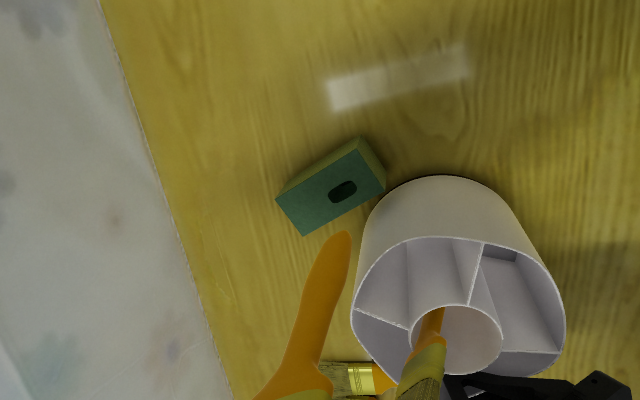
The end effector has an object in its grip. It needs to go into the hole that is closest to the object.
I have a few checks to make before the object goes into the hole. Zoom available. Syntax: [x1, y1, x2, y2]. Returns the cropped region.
[240, 130, 460, 350]
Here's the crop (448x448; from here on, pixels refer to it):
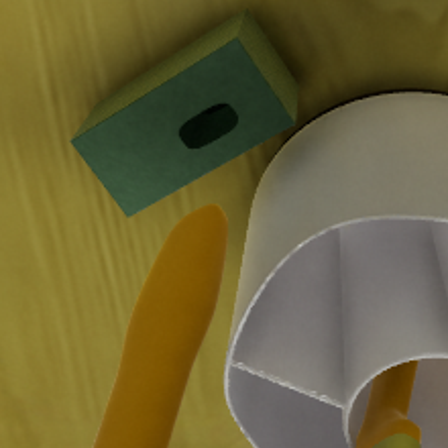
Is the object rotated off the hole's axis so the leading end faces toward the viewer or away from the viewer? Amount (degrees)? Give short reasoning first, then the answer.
If it were straight, the object would be seen about 29° from end-on
It's seen about 31° from end-on
Its tail end leans 31 - 29 = 2° away from the viewer, so its leading end points toward the viewer
Answer: 2° toward
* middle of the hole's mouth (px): (208, 126)
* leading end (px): (203, 214)
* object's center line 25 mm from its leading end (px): (188, 262)
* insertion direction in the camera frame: [0.18, -0.39, 0.90]
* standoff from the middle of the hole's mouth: 58.9 mm
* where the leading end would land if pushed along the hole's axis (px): (225, 135)
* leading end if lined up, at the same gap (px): (182, 203)
